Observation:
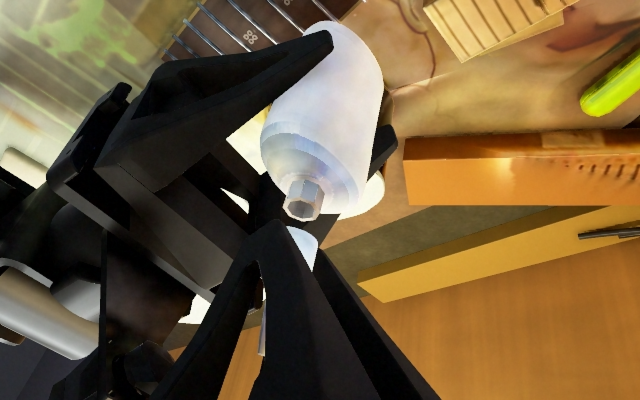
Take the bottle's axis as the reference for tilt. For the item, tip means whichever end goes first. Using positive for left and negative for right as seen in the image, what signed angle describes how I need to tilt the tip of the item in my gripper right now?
-2°

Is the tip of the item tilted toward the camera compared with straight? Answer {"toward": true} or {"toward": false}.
{"toward": true}

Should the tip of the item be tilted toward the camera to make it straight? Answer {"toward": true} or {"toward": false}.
{"toward": false}

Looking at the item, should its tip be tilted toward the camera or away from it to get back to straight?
away
